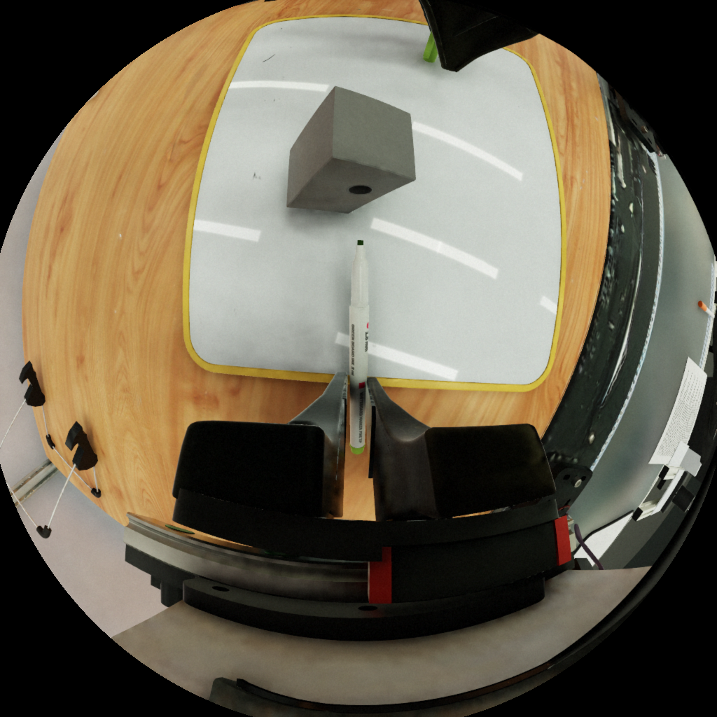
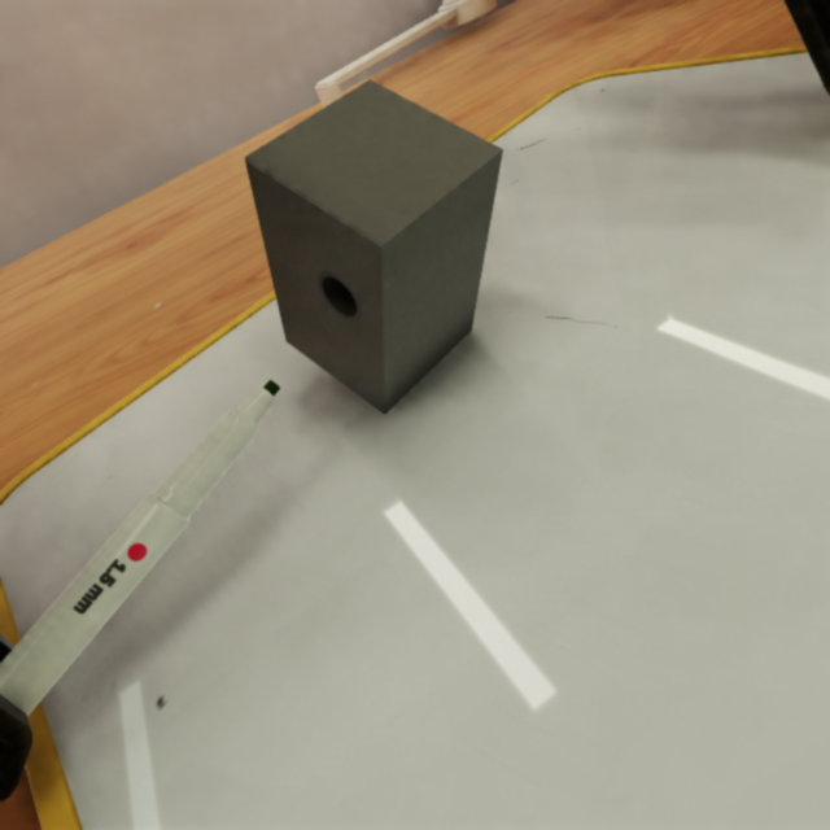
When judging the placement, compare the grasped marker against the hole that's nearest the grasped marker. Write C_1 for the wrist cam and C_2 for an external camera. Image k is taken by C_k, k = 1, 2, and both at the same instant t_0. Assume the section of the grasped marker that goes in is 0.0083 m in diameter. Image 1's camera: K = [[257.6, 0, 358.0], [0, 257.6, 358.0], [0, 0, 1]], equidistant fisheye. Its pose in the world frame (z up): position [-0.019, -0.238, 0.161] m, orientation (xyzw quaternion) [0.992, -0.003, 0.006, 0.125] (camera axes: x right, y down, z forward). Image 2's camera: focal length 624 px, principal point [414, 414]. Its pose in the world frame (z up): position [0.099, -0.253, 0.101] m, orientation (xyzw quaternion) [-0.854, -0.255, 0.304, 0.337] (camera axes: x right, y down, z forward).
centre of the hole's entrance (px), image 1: [360, 190]
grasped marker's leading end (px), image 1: [360, 240]
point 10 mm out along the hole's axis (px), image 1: [360, 209]
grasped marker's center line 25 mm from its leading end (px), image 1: [359, 290]
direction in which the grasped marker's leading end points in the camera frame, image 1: [0.01, -0.91, -0.43]
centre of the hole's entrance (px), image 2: [339, 296]
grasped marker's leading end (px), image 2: [274, 384]
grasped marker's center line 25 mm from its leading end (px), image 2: [196, 476]
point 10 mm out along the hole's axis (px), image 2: [307, 322]
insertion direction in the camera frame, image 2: [0.64, -0.64, 0.42]
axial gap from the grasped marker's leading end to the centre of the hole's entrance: 24.0 mm
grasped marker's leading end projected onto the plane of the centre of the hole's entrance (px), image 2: [350, 319]
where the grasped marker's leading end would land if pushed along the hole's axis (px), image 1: [360, 194]
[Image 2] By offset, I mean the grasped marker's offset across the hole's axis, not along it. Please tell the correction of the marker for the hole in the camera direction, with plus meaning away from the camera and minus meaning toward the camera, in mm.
-2.9 mm
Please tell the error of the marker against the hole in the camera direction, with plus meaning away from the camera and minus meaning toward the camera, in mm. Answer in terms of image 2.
+2.9 mm
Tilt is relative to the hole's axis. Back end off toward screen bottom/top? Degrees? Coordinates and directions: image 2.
Toward screen bottom, 9.1°
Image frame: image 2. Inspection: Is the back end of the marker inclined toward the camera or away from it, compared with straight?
The back end is inclined 5.9° away from the camera.
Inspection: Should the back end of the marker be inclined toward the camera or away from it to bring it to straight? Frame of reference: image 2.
The back end should be inclined 5.9° toward the camera.
